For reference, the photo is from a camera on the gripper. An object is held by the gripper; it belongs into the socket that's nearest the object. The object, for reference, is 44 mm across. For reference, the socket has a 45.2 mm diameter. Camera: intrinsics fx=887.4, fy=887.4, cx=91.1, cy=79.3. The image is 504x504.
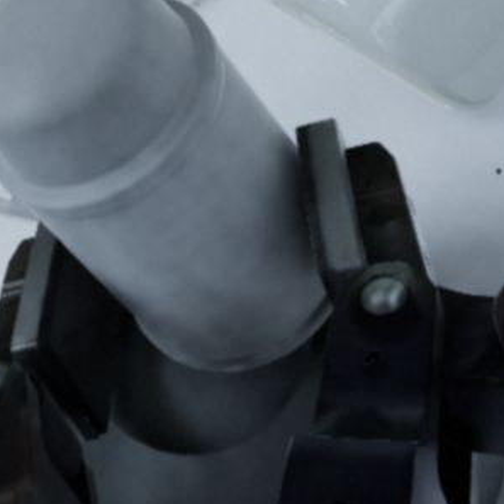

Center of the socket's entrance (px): (192, 324)
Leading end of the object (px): (237, 257)
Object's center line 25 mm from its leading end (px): (179, 191)
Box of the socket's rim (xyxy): [83, 212, 313, 454]
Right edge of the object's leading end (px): (354, 231)
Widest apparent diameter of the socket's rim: 248 px
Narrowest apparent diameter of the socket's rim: 223 px
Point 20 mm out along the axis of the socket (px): (148, 287)
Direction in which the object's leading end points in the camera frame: [0.50, 0.58, 0.65]
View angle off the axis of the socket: 27.9 deg
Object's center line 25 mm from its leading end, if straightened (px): (187, 201)
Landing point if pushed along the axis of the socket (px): (241, 262)

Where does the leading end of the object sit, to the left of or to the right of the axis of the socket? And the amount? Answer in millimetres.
Right, 10.7 mm

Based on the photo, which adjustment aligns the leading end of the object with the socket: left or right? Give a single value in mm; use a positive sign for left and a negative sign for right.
+10.7

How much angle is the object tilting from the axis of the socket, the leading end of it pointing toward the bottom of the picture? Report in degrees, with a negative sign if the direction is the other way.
+5.3

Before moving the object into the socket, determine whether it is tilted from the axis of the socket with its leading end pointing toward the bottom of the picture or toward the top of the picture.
Down

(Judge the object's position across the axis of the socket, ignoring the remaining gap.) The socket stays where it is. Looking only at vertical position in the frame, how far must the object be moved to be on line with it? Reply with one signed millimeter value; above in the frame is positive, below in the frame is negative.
-10.3 mm

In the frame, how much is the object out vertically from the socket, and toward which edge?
10.3 mm, toward the top edge

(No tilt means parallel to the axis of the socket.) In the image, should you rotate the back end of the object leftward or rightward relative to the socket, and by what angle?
Rightward, 3.2°

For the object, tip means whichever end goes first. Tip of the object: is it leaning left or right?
Right.
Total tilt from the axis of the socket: 6.2 deg
